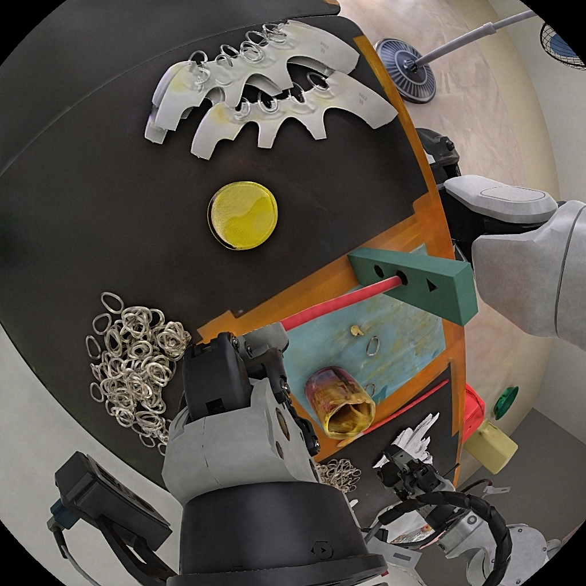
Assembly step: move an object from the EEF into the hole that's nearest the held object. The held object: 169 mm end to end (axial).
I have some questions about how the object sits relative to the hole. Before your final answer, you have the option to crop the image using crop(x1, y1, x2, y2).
crop(350, 240, 450, 340)
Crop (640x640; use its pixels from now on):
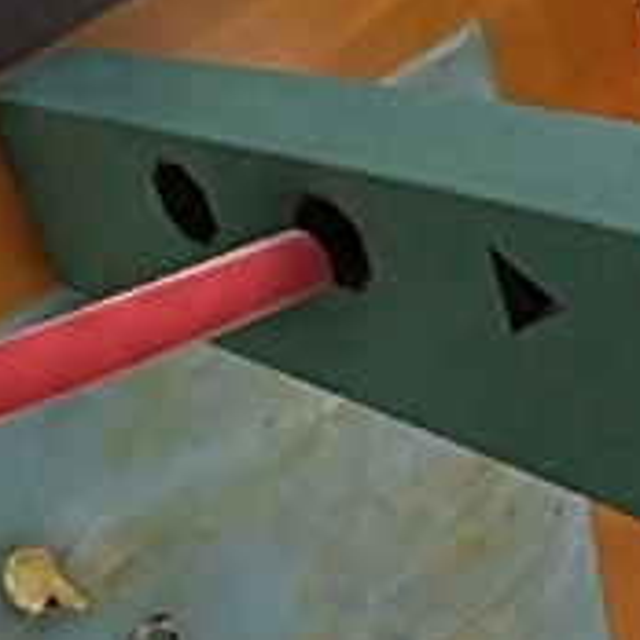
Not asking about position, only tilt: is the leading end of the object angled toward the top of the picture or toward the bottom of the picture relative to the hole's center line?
Down
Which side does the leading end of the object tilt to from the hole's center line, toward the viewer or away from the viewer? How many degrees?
Away, 5°
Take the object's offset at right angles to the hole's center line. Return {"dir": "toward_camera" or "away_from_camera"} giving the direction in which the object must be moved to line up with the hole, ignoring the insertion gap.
{"dir": "toward_camera"}
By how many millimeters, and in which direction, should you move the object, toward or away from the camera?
5.2 mm toward the camera
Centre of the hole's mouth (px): (332, 242)
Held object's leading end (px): (311, 258)
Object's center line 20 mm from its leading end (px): (191, 315)
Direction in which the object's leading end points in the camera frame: [0.91, -0.38, 0.17]
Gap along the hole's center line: 0.0011 m
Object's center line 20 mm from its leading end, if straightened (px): (196, 335)
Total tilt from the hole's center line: 9°
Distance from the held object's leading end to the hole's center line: 0.0052 m
